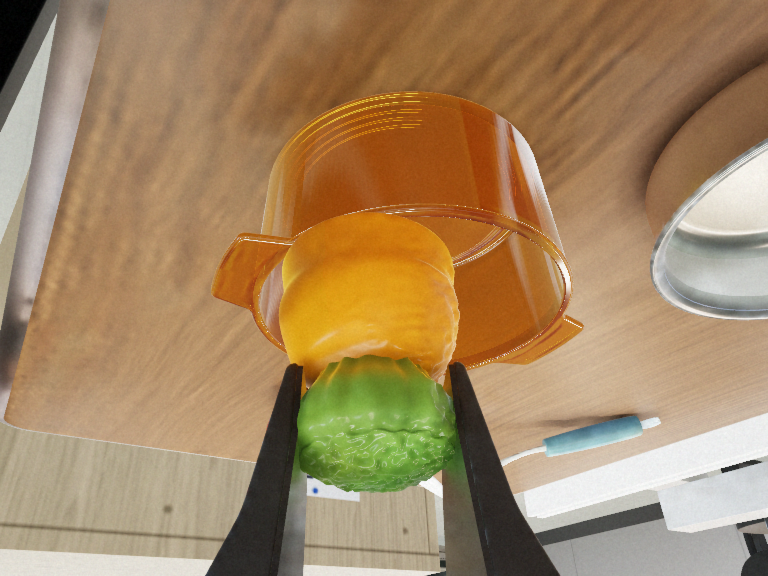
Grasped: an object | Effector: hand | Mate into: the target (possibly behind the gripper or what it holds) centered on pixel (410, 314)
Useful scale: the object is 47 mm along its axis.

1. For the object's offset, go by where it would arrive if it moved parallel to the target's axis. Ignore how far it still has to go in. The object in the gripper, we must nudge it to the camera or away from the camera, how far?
Away from the camera, 26.8 mm.

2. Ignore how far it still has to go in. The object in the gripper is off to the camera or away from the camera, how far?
To the camera, 26.8 mm.

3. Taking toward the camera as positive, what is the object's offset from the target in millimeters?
26.8 mm

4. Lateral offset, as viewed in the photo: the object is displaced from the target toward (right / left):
Left

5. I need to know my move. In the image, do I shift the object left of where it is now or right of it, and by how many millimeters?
Right of it, 9.6 mm

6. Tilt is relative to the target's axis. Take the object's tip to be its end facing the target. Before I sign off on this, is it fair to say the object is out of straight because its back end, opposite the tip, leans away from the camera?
No

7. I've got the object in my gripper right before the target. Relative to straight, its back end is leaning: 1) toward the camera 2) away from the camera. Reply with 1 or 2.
1

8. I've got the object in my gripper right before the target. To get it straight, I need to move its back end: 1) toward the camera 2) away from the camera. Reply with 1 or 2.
2
